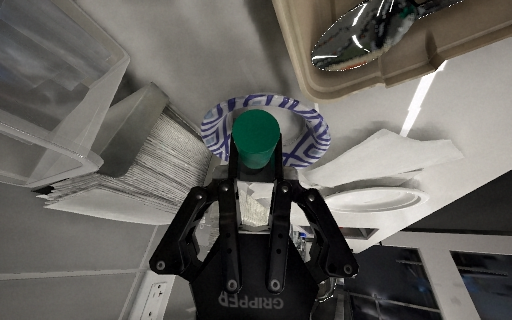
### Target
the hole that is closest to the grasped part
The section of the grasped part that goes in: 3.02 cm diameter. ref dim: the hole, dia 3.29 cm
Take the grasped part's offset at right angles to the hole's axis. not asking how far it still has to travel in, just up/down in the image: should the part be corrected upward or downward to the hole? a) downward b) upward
a
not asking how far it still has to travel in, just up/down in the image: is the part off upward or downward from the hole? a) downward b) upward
b
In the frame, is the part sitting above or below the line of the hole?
Above
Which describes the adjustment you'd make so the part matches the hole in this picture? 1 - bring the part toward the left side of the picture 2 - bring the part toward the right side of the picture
1
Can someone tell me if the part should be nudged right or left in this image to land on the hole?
It should be nudged left.
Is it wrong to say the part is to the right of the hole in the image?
No
